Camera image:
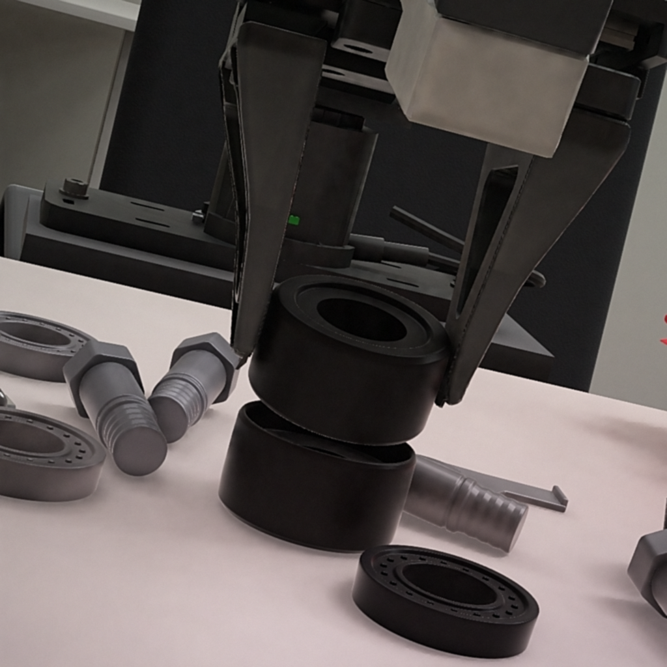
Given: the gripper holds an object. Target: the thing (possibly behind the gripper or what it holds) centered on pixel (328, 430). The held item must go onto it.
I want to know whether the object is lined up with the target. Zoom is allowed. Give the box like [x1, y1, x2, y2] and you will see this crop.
[180, 260, 500, 580]
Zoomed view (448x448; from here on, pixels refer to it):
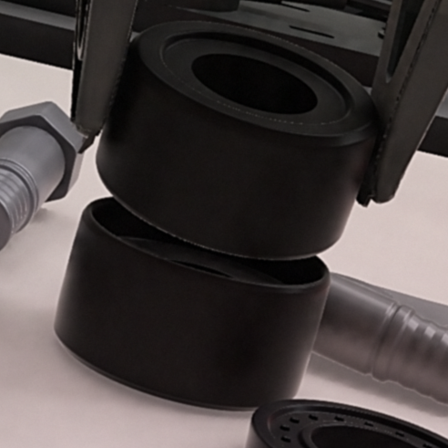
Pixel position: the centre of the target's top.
[208, 239]
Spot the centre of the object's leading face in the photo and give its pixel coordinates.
[218, 195]
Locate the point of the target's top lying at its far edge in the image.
[216, 209]
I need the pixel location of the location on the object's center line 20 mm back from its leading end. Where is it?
[251, 92]
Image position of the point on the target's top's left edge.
[83, 204]
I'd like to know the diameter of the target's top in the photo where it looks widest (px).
253 px
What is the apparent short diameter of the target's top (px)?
64 px
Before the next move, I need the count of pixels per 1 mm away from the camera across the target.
1.4
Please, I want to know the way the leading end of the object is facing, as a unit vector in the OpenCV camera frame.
[-0.28, 0.88, 0.38]
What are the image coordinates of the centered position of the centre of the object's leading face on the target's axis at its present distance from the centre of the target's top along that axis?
[220, 195]
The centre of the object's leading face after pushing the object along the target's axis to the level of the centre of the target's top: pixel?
[206, 238]
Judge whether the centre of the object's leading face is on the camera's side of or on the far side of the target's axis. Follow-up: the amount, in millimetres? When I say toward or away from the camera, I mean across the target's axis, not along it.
0 mm
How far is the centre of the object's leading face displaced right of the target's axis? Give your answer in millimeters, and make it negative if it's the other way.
0
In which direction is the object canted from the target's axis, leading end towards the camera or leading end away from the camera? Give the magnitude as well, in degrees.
away, 11°
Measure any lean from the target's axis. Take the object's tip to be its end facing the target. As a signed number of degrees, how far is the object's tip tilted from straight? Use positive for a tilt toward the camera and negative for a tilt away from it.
-11°
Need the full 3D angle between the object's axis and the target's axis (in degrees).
11°
